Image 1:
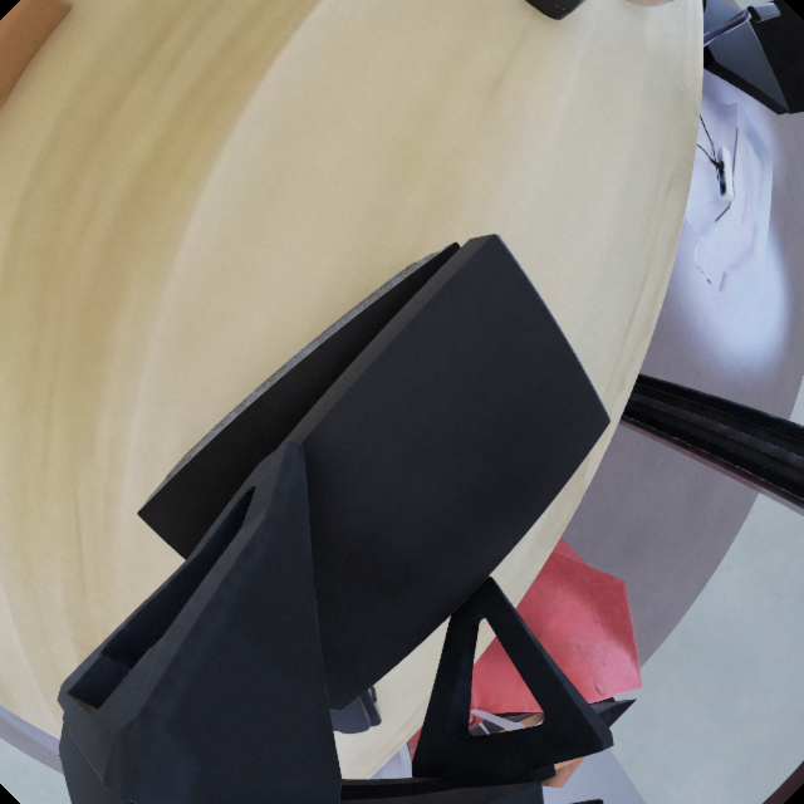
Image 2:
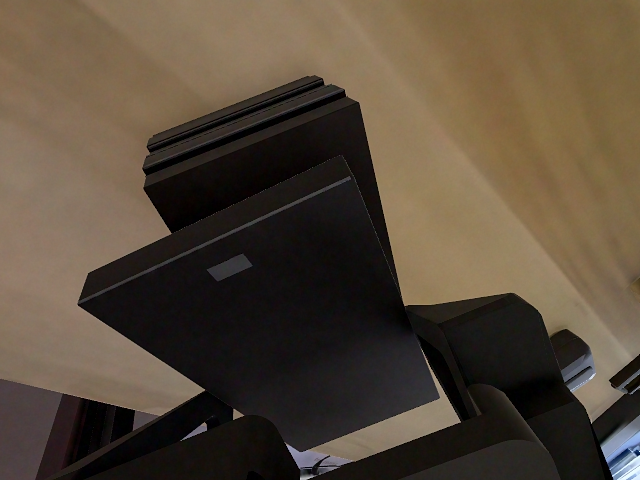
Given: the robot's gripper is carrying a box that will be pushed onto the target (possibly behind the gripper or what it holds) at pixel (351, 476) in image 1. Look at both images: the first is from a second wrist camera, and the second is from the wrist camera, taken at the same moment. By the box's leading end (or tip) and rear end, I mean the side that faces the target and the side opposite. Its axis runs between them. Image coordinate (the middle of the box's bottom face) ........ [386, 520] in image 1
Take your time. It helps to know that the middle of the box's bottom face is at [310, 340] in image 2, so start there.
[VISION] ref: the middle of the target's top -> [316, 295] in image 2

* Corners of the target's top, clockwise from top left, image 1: [135, 514], [457, 239], [571, 423], [283, 636]
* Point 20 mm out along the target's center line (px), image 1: [355, 502]
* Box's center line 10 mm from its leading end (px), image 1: [397, 537]
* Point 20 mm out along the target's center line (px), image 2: [329, 321]
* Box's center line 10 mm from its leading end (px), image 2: [315, 359]
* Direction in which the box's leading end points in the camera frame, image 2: [-0.21, -0.64, 0.73]
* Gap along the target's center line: 22.4 mm
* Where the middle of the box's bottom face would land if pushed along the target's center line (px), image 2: [298, 308]
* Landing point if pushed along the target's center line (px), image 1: [377, 490]
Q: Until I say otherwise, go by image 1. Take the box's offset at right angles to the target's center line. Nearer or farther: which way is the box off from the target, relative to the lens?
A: Farther
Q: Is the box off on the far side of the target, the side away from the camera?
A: Yes
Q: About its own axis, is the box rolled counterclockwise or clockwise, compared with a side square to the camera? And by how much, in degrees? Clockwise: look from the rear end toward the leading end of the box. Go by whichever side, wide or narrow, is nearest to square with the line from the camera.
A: Counterclockwise, 17°
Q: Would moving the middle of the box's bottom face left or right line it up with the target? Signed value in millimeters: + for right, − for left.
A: -8.2
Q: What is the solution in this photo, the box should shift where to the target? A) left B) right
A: A
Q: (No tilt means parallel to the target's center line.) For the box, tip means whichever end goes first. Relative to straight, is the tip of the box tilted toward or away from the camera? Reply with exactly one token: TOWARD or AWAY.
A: TOWARD
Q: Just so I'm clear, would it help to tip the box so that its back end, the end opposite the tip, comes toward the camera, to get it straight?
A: Yes
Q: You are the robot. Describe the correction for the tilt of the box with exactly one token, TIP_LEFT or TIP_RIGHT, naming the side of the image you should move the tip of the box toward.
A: TIP_RIGHT
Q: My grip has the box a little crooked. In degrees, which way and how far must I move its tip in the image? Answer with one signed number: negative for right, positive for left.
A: -11°
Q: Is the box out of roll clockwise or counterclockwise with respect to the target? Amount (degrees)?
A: Counterclockwise, 8°
